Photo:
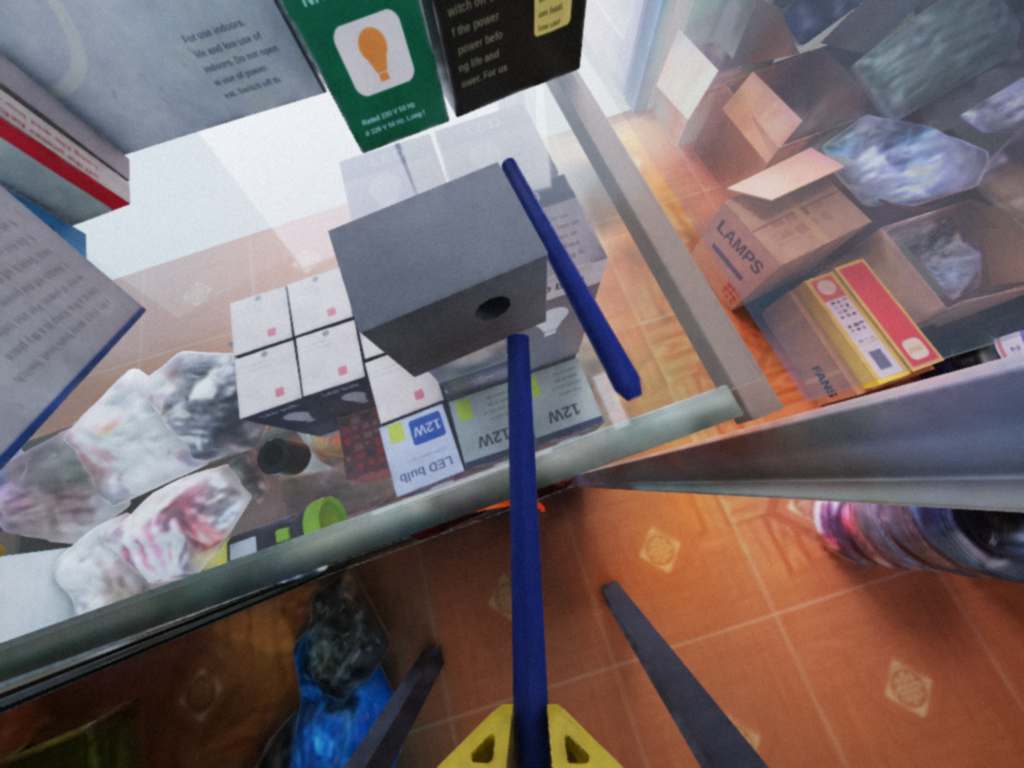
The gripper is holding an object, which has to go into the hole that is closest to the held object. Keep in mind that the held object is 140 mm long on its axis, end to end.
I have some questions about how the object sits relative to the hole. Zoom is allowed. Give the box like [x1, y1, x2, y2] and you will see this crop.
[440, 250, 630, 440]
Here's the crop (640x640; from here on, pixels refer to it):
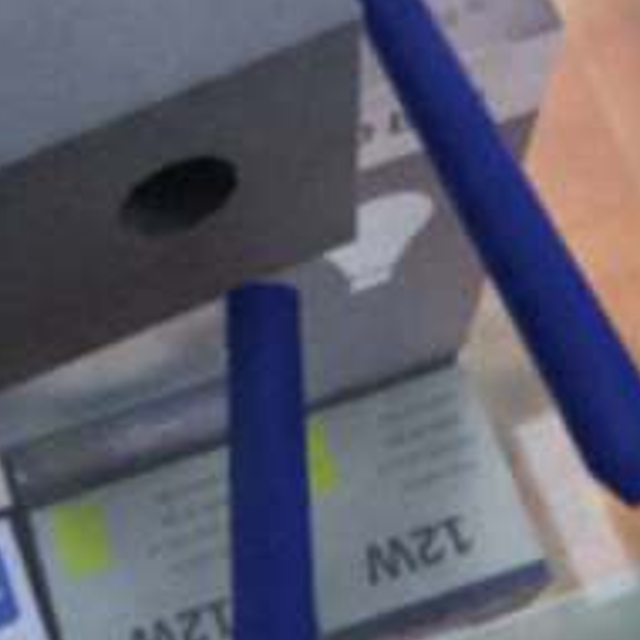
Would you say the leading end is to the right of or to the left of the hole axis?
right
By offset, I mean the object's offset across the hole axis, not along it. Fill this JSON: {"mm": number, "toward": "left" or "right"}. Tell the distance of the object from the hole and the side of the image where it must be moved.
{"mm": 4, "toward": "left"}
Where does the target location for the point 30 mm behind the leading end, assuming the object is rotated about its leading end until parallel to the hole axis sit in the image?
[384, 551]
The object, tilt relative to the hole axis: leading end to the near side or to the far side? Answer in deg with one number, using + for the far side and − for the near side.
-2
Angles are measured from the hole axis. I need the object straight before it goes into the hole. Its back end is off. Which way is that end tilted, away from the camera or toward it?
Away from the camera.
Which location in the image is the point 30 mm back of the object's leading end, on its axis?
[273, 579]
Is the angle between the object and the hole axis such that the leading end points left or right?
right
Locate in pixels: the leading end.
[263, 295]
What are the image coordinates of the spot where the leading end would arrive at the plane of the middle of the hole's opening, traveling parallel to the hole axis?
[215, 193]
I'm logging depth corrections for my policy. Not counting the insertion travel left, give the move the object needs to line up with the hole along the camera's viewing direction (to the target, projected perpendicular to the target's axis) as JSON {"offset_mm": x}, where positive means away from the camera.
{"offset_mm": -2}
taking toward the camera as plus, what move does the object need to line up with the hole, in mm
+2 mm
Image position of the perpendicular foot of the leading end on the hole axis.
[226, 302]
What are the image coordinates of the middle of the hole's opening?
[178, 198]
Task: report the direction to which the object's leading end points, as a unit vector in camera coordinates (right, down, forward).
[-0.03, -0.98, 0.21]
